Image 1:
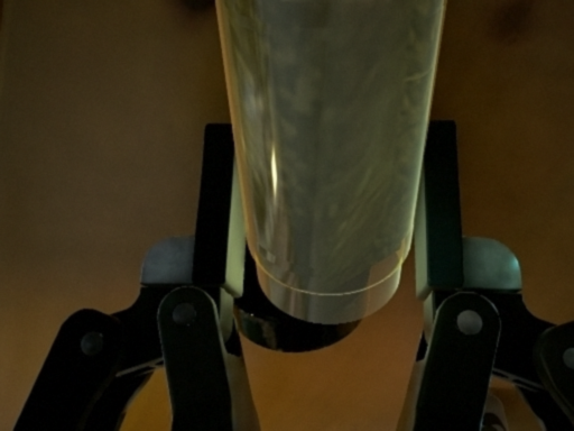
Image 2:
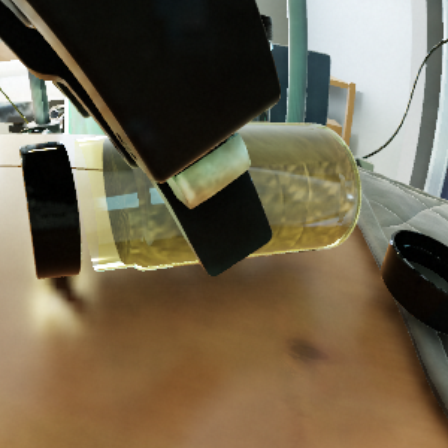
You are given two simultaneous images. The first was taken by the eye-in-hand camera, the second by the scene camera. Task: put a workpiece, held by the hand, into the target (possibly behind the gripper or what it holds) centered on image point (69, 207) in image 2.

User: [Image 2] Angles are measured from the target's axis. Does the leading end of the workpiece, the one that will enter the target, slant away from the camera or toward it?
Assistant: away
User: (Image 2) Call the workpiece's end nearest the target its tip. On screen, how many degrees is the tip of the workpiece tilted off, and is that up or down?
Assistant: 2°, down
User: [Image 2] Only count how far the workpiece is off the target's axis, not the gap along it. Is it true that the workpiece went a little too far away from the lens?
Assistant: No
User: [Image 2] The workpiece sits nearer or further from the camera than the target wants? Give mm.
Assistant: Nearer, 11.1 mm.
